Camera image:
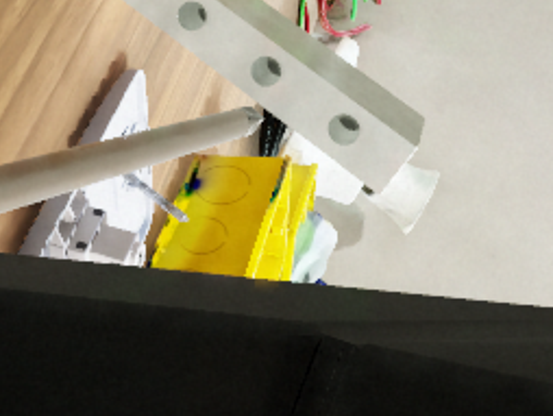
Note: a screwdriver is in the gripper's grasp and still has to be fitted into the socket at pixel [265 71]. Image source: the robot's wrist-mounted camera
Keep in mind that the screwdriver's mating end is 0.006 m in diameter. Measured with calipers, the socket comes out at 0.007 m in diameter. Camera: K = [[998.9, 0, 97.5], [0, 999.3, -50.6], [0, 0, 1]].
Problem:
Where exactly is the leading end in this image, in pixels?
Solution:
(259, 117)

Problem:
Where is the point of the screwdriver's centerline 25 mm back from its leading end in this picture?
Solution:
(218, 128)

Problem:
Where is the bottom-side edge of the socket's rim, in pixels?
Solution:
(265, 86)

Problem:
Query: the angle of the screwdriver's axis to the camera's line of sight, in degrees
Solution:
19

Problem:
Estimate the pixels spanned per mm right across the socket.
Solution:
4.4

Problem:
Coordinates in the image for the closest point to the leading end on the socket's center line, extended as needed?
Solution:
(257, 76)

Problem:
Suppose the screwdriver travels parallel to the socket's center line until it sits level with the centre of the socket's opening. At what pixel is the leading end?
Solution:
(268, 110)

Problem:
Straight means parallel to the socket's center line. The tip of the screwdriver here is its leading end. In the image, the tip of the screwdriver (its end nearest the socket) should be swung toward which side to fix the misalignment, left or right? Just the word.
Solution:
left

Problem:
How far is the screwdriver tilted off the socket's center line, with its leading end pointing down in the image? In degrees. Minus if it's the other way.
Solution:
3

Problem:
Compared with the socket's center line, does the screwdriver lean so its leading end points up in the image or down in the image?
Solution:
down

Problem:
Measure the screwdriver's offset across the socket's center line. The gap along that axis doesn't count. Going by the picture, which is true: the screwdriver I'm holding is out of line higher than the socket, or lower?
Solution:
lower

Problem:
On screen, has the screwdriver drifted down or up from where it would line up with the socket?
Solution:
Down
